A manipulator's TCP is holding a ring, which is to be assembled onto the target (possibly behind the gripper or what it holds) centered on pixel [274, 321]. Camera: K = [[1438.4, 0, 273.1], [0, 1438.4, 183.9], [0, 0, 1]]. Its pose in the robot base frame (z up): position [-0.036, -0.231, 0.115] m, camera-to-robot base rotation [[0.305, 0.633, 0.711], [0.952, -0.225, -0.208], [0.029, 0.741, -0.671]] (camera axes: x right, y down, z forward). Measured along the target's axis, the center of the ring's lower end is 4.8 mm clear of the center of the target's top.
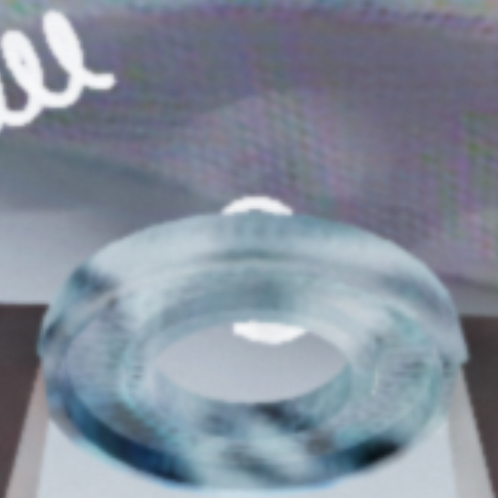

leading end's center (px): (251, 347)
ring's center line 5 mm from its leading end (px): (251, 384)
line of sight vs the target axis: 53°
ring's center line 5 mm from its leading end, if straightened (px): (252, 383)
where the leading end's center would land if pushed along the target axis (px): (250, 313)

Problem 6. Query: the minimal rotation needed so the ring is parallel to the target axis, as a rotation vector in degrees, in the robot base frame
[-1, 0, 0]

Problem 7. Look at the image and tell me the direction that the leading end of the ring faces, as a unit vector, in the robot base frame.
[0.00, 0.01, -1.00]

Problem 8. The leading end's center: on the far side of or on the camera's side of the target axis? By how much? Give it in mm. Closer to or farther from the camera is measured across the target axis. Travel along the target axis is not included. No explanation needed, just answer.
2 mm to the camera's side

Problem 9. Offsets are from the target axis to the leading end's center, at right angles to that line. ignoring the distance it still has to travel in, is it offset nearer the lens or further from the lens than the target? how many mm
nearer the lens, 2 mm

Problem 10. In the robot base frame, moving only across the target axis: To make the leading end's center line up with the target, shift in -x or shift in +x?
+x

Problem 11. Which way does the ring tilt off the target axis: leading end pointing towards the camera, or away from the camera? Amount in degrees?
0°
